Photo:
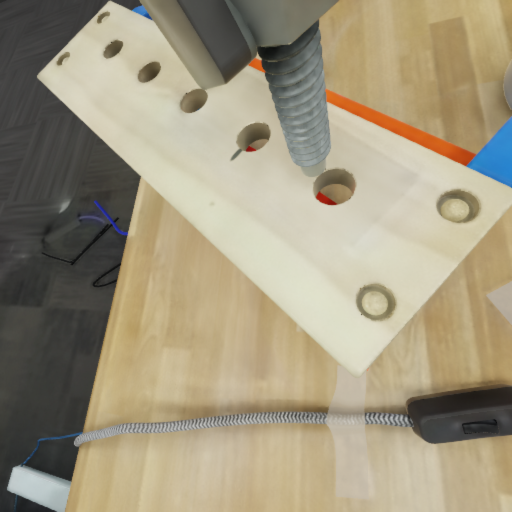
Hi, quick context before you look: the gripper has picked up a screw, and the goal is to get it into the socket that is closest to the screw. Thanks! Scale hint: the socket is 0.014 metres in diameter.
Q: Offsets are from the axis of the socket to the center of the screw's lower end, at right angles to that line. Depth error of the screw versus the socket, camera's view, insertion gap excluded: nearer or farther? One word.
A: nearer

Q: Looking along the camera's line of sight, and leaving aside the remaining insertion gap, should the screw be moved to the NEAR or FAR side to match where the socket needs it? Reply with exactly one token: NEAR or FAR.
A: FAR

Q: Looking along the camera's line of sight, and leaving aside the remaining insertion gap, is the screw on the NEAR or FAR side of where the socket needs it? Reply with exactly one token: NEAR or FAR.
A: NEAR

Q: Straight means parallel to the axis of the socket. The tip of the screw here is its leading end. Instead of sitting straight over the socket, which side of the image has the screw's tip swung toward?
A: Right

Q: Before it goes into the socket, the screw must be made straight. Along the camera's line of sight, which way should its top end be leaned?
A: Toward the camera

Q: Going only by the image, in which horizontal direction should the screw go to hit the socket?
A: Rightward

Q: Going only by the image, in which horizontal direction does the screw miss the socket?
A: Leftward
